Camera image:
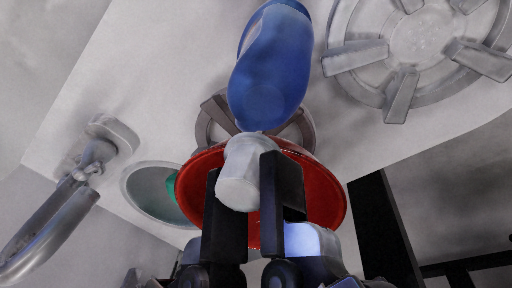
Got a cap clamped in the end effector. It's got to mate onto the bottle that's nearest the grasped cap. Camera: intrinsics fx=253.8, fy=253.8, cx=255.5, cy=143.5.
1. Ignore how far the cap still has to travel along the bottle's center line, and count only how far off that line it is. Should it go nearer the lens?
Yes
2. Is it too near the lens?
No
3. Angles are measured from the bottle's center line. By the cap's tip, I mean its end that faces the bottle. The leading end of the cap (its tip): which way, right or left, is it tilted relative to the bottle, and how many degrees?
Right, 7.7°
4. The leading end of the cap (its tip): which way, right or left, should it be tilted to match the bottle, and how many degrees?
Left, 7.7°
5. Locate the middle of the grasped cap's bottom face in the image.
(254, 155)
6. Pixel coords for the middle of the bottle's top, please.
(263, 105)
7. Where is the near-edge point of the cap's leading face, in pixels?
(258, 132)
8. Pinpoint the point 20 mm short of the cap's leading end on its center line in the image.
(241, 188)
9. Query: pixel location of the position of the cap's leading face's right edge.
(283, 163)
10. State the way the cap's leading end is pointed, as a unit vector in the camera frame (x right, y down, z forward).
[0.25, -0.60, 0.76]
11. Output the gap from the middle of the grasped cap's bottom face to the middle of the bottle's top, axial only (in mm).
33.5 mm
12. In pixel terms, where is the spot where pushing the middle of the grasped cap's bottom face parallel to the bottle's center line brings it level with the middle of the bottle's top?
(262, 113)
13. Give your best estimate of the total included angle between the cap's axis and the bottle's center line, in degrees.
7.8°
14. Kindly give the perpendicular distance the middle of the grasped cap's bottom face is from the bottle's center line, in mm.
5.1 mm
